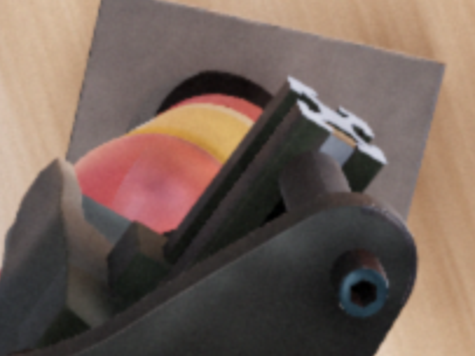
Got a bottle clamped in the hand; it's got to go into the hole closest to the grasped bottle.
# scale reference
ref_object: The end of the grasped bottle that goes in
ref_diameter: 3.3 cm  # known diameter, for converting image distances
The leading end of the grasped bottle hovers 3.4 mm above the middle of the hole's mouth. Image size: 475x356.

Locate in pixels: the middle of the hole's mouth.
[210, 161]

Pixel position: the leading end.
[218, 174]

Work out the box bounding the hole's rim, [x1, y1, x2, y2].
[122, 71, 301, 250]

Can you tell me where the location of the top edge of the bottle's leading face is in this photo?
[217, 93]

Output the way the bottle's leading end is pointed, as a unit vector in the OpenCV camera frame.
[0.31, -0.15, 0.94]

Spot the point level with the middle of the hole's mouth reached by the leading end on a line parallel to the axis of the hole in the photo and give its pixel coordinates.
[221, 173]

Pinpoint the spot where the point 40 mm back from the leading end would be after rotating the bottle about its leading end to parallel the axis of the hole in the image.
[189, 197]

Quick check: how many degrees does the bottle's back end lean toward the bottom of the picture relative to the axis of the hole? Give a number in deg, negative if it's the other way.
5.5

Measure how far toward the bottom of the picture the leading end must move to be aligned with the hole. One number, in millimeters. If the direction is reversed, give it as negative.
-2.4
